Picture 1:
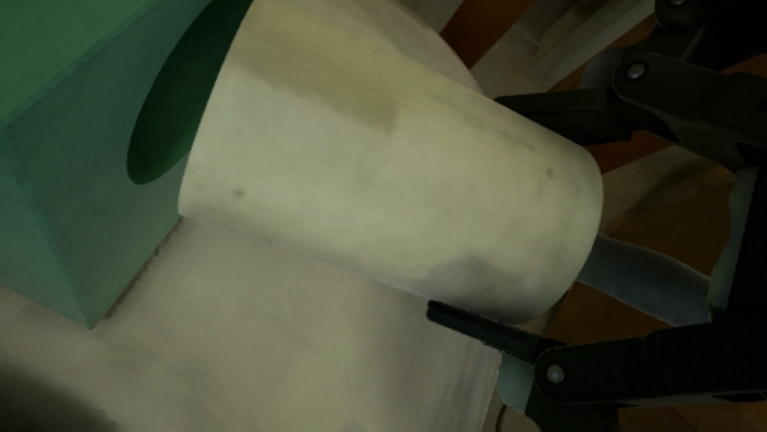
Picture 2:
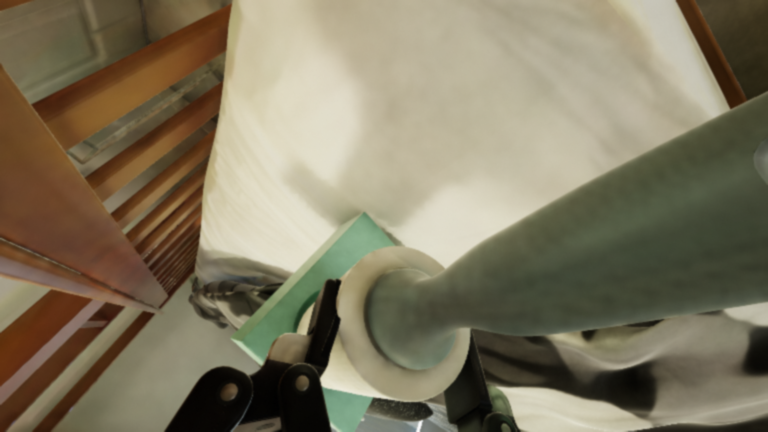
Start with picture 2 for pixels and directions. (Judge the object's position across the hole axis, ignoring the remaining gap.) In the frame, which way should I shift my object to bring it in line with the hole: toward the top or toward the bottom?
top
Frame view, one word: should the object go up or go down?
up
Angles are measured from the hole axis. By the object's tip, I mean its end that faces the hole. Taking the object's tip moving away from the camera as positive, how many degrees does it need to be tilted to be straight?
-9.9°
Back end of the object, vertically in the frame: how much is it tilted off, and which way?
6.9°, up
